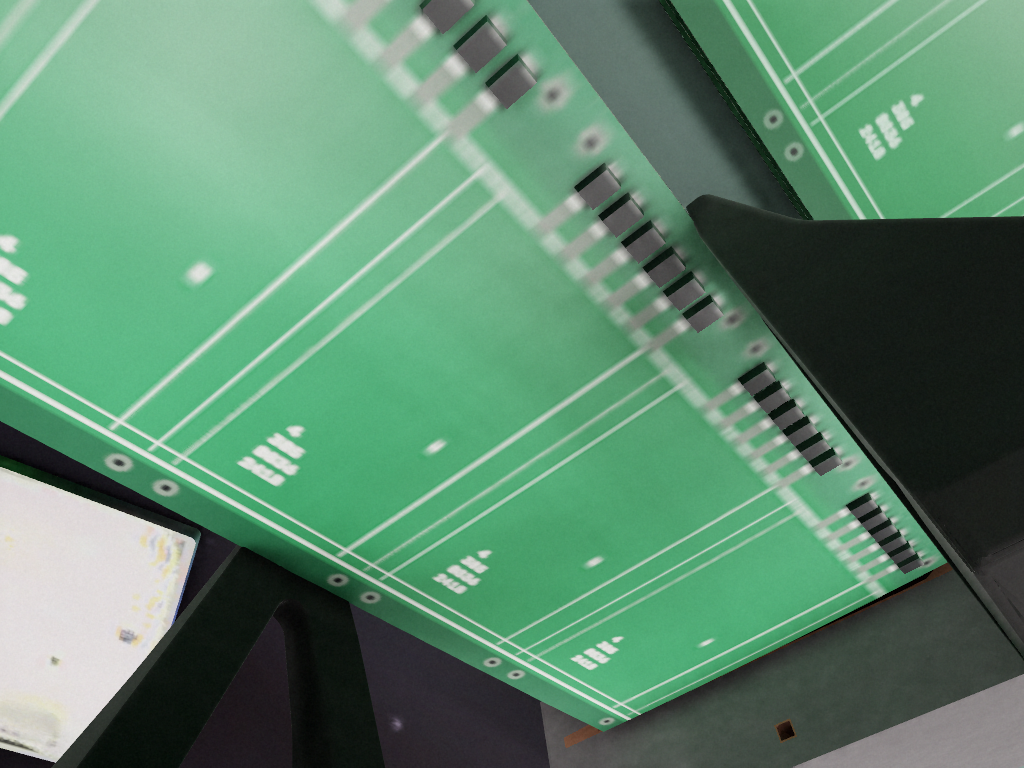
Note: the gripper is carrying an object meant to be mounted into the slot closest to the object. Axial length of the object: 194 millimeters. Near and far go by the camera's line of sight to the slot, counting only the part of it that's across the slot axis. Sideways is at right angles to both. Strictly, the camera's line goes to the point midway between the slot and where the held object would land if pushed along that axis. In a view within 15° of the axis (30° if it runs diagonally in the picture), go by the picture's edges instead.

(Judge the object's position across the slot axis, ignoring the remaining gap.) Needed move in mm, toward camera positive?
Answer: -2.9 mm

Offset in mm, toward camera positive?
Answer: 2.9 mm

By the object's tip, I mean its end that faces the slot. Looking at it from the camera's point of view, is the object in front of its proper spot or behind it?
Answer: front
